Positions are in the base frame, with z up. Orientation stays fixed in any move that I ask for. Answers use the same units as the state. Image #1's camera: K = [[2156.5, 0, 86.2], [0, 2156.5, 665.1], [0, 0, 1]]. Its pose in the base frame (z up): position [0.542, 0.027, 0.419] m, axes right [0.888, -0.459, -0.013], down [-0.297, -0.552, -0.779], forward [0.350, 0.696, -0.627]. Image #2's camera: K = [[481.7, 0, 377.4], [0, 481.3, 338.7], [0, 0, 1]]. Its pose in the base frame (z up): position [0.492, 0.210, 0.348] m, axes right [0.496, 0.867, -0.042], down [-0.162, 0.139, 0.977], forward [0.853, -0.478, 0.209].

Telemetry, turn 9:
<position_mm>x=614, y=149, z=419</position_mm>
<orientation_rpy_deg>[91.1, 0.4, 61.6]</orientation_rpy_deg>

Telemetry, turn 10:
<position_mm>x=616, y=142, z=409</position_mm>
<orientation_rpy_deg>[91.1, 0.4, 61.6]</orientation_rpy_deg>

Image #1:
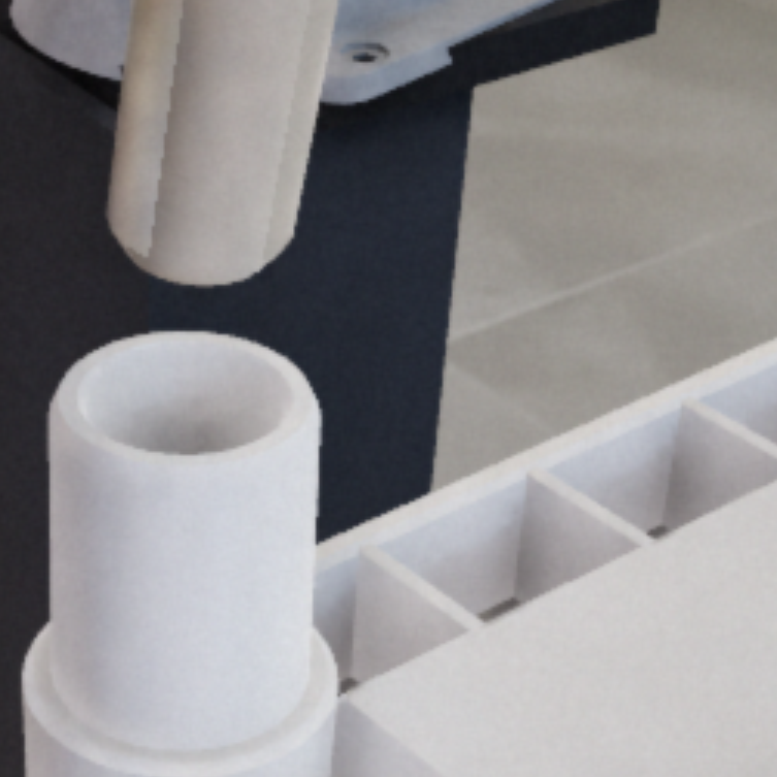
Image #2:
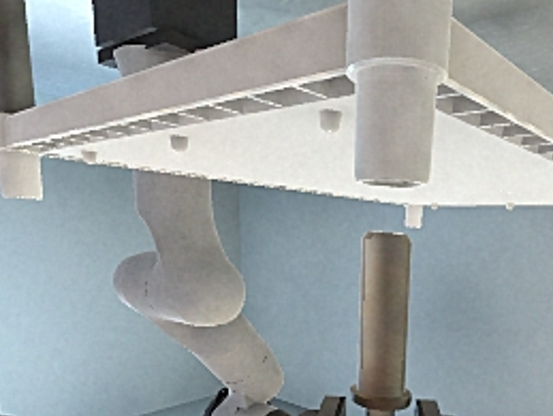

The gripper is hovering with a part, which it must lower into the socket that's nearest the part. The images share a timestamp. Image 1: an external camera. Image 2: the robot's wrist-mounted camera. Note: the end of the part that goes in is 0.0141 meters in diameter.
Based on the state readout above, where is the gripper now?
x=616, y=142, z=409
